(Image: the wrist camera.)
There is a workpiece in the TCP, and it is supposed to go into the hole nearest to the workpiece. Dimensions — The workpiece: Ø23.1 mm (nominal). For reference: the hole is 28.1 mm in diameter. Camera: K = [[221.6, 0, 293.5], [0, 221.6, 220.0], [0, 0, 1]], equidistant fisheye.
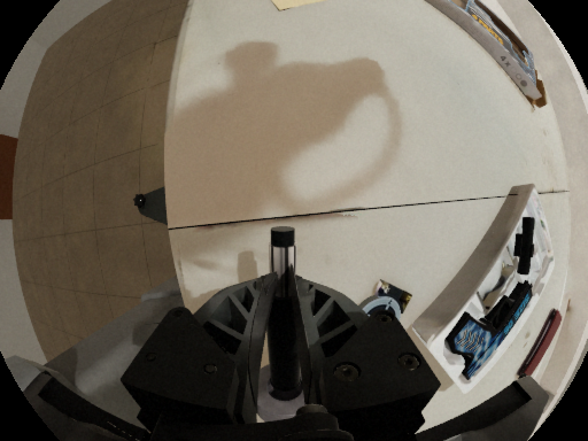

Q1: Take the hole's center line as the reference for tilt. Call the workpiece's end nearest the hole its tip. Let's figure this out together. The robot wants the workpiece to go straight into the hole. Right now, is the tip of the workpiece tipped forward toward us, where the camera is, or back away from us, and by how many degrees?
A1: Forward toward us, 5 degrees.
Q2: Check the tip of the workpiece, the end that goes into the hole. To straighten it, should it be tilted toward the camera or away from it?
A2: Away from it
